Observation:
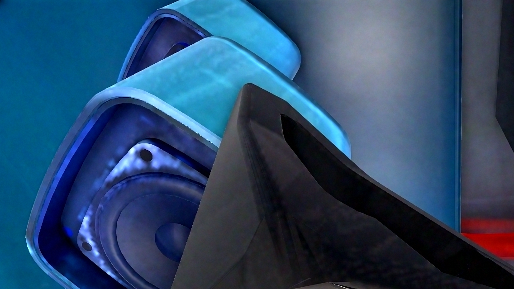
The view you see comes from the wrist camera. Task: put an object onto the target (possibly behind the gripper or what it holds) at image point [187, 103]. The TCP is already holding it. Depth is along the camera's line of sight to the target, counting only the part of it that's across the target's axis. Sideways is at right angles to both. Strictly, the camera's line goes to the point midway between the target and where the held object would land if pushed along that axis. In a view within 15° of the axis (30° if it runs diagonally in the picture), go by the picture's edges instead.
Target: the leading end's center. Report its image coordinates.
[234, 151]
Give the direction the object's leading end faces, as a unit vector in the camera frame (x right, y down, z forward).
[0.24, -0.45, 0.86]
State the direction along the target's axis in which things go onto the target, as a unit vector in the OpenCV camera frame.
[0.31, -0.53, 0.79]
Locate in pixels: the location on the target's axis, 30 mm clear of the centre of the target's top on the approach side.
[157, 131]
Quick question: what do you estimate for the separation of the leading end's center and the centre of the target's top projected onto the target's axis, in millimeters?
33.6
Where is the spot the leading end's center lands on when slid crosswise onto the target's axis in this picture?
[153, 135]
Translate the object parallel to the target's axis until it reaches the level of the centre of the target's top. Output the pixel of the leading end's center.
[258, 115]
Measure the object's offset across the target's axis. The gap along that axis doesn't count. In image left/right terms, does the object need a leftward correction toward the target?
Yes
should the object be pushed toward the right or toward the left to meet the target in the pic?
toward the left
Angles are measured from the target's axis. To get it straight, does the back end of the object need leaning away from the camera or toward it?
Away from the camera
